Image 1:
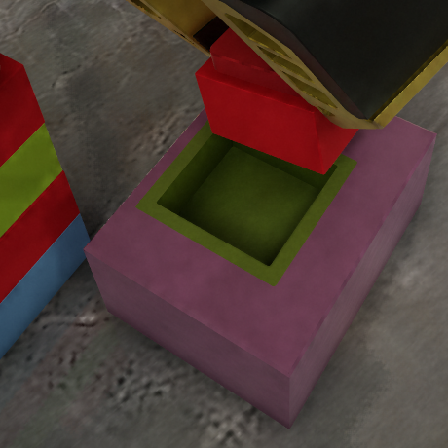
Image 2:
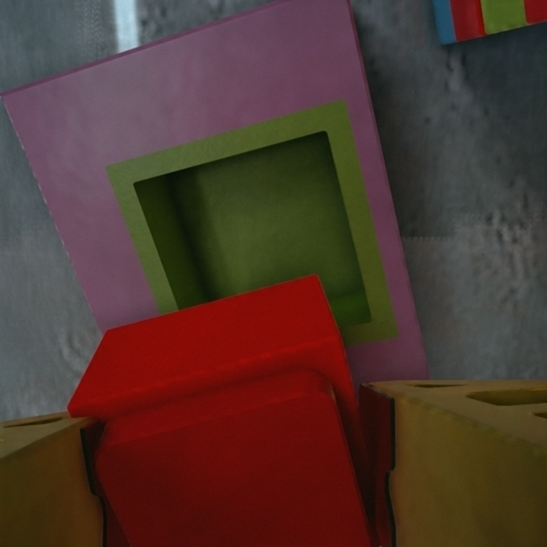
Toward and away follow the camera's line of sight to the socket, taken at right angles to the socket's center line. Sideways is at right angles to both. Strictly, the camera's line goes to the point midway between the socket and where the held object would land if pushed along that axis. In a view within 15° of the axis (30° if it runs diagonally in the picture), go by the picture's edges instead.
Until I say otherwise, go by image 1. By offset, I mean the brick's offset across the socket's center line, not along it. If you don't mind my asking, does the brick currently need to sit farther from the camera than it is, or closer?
closer
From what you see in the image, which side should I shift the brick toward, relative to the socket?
The left
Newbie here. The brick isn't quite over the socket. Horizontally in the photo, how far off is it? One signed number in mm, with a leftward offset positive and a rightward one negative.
-13 mm
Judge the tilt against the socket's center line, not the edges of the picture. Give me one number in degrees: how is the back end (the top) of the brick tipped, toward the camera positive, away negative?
-8°
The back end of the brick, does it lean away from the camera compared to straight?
Yes
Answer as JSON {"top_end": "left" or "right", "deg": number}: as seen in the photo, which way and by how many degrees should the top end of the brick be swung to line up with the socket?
{"top_end": "right", "deg": 8}
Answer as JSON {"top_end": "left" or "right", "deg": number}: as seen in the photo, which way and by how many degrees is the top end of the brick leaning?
{"top_end": "left", "deg": 8}
